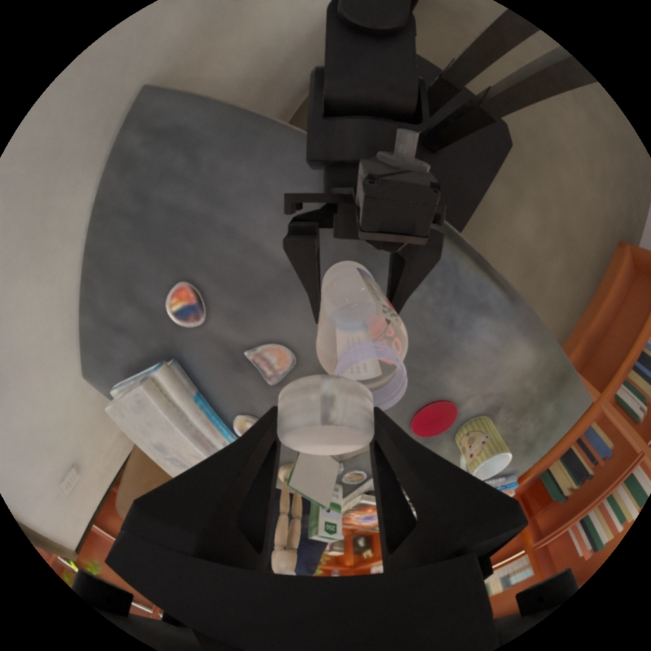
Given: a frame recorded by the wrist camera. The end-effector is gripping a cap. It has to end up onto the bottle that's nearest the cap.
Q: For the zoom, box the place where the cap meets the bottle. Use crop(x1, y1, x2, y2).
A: crop(220, 270, 460, 510)
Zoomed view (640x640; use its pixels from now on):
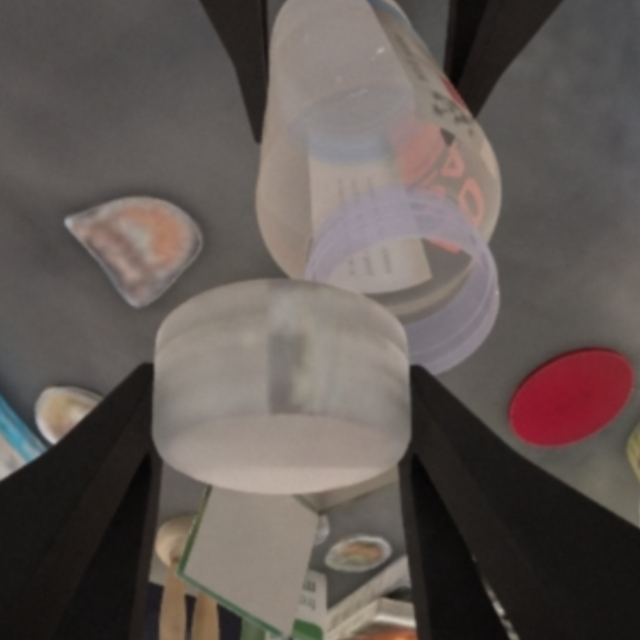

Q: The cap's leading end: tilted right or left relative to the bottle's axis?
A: Right

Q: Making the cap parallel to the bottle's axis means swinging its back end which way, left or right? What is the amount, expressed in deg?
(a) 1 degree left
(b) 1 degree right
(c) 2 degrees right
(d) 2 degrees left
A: c

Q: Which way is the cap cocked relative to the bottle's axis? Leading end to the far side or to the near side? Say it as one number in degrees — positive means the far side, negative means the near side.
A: -18

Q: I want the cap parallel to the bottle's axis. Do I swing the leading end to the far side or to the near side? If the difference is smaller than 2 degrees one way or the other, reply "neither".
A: Far side

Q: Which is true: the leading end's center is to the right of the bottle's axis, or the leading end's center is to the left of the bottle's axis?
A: Left

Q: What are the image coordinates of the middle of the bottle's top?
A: x=406, y=315

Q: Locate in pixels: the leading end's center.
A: x=281, y=347

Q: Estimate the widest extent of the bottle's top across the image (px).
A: 193

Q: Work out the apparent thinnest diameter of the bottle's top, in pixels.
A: 148

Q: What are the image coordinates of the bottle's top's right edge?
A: x=500, y=302

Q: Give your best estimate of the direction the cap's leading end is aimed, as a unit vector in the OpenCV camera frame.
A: [0.00, -0.68, 0.74]

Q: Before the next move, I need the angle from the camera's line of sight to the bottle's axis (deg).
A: 39

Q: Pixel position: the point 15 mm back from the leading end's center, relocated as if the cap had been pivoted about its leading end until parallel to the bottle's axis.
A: x=280, y=411

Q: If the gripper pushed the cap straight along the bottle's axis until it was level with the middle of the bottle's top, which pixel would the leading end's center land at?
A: x=282, y=317
